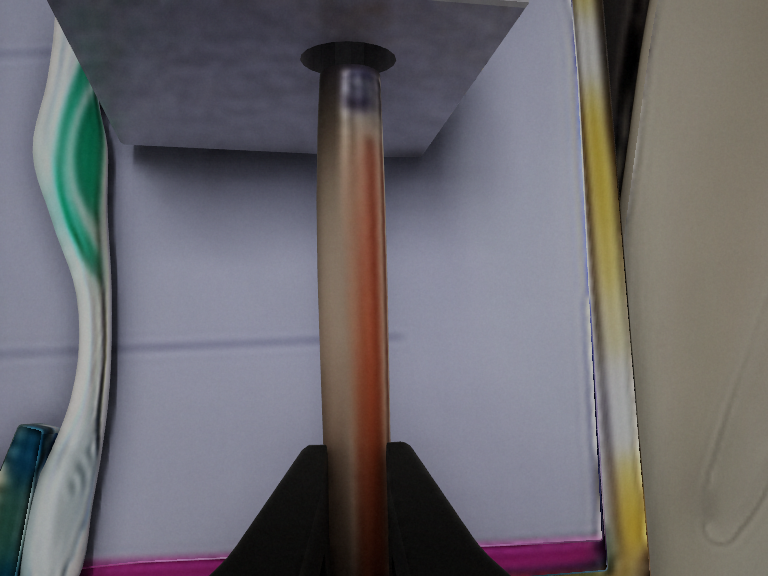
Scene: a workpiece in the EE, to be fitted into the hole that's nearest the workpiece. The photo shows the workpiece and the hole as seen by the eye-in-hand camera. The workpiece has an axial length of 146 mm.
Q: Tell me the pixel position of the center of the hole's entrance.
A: [348, 60]

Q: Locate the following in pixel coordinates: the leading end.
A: [349, 74]

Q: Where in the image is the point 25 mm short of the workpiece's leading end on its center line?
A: [352, 233]

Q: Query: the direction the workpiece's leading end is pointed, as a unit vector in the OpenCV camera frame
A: [-0.02, -0.99, 0.15]

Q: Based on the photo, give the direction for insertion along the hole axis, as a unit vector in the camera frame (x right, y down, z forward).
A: [0.00, -0.99, 0.13]

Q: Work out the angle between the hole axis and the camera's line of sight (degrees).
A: 67

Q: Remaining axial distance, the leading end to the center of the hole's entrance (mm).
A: 3.2 mm

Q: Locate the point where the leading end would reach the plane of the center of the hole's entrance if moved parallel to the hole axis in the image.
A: [349, 55]

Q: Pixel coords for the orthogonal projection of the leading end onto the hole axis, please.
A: [348, 79]

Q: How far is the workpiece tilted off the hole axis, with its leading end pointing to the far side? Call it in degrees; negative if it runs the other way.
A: 1

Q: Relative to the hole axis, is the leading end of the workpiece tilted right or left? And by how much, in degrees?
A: 1 degree left

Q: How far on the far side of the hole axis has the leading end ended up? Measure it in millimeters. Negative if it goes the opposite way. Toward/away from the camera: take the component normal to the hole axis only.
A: -1.9
